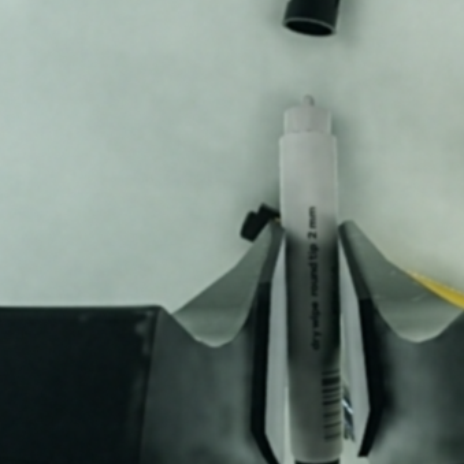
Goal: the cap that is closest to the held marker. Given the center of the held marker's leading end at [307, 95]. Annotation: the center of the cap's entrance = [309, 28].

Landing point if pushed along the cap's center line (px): [319, 28]
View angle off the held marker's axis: 70°
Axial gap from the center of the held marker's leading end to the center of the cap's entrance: 20.6 mm
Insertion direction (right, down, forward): [0.16, -0.99, -0.05]
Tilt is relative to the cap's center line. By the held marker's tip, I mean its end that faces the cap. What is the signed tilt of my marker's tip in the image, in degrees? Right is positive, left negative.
-10°
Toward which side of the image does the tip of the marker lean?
Left
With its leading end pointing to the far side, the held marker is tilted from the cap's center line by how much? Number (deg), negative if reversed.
10
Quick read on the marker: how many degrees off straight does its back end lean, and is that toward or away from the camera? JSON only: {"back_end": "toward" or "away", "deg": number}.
{"back_end": "toward", "deg": 10}
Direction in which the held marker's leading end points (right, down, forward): [-0.03, -0.99, 0.11]
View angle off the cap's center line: 73°
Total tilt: 14°
